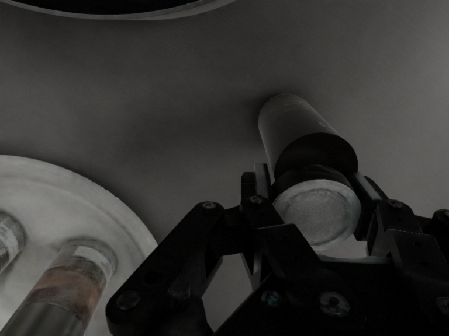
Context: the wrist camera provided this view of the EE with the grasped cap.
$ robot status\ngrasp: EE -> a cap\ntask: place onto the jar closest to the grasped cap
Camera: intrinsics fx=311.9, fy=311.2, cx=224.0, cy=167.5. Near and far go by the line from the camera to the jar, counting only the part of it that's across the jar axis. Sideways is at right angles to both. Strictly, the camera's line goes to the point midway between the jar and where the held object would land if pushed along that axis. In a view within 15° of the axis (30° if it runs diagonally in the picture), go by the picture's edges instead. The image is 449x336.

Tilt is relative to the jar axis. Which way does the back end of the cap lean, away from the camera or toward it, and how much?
Away from the camera, 4.4 degrees.
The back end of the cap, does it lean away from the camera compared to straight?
Yes
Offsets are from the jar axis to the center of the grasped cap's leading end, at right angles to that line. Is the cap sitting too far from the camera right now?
Yes
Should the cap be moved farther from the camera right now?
No
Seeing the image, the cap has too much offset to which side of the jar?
The left
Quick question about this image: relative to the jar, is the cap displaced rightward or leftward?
It's displaced leftward.
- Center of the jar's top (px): [315, 172]
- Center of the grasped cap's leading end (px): [308, 201]
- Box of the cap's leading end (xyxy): [265, 164, 352, 233]
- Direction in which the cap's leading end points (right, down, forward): [0.02, -0.50, 0.86]
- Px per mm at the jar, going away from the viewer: 1.8
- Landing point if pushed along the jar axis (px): [304, 192]
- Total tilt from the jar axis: 5.4°
